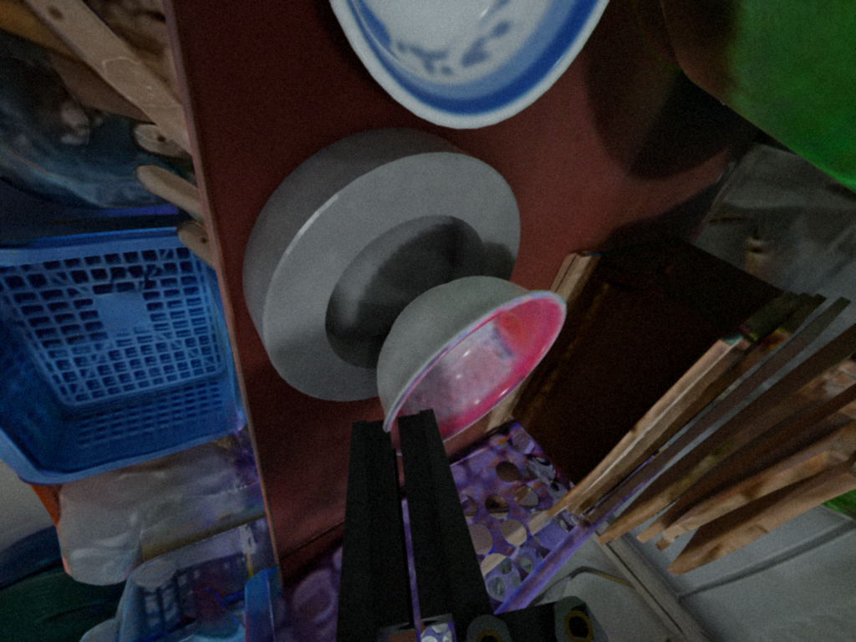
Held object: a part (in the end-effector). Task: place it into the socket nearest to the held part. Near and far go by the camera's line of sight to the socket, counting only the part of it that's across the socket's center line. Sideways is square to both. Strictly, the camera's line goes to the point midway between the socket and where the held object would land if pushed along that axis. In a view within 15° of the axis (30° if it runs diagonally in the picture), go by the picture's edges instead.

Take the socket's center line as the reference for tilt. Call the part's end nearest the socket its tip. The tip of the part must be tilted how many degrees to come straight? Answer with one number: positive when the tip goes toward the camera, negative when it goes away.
-5°
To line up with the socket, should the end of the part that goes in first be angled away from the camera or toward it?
away
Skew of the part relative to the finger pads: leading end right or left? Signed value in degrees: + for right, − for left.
-25
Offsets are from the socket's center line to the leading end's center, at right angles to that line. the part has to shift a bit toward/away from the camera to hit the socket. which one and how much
toward, 14.7 mm
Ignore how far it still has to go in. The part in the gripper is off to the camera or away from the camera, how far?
Away from the camera, 14.7 mm.
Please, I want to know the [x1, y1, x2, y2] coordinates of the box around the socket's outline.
[325, 215, 485, 368]
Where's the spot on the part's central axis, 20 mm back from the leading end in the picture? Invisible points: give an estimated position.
(457, 353)
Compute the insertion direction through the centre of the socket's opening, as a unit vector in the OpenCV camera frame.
[-0.55, -0.61, 0.57]
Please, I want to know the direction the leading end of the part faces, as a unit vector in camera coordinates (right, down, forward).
[-0.57, -0.65, 0.50]
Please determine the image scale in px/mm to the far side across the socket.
1.6
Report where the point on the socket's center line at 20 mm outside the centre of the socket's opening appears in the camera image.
(441, 331)
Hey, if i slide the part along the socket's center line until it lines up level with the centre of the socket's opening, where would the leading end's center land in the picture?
(426, 317)
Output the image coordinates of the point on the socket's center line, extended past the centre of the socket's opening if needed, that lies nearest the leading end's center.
(416, 304)
